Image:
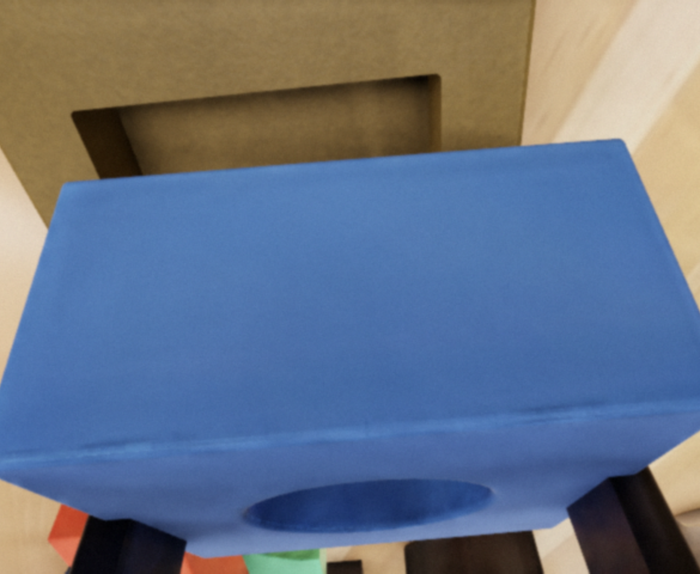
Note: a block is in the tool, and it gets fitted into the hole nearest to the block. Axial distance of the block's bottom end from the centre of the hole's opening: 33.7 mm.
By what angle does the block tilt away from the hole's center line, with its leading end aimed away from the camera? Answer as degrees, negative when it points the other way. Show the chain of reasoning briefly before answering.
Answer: If it were straight, the block would be seen about 43° from end-on
It's seen about 59° from end-on
Its tail end leans 59 - 43 = 16° away from the camera, so its leading end points towards the camera
Final answer: -16

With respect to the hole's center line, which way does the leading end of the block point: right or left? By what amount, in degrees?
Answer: 3° left

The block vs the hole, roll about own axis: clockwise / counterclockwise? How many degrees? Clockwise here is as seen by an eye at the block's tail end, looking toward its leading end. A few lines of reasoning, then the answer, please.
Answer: Across its leading end, its midline runs from (161, 317) to (555, 284)
Matched to the hole, that would run from (164, 319) to (556, 281)
So it's rolled about 2° clockwise
Final answer: 2° clockwise

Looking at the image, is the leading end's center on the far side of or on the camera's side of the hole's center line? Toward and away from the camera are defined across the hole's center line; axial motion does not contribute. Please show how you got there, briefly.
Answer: Leading end at (359, 300), hole at (288, 242)
Gap along the axis ≈ 33.7 mm
Pushed straight in, it lands at (354, 204)
Its miss has a component of 40.7 px towards the camera
Scale that way ≈ 3.42 px/mm
Offset = 40.7 / 3.42 = 11.9 mm
Final answer: Camera's side

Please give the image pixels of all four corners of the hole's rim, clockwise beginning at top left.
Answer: (67, 111), (441, 73), (441, 333), (183, 359)

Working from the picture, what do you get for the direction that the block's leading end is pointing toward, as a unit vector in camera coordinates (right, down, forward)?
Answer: [-0.08, -0.85, 0.53]

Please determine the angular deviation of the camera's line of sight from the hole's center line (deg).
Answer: 37

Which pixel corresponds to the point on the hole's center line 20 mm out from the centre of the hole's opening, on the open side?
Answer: (283, 296)

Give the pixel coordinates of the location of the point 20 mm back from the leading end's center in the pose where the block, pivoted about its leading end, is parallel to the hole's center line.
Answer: (364, 383)
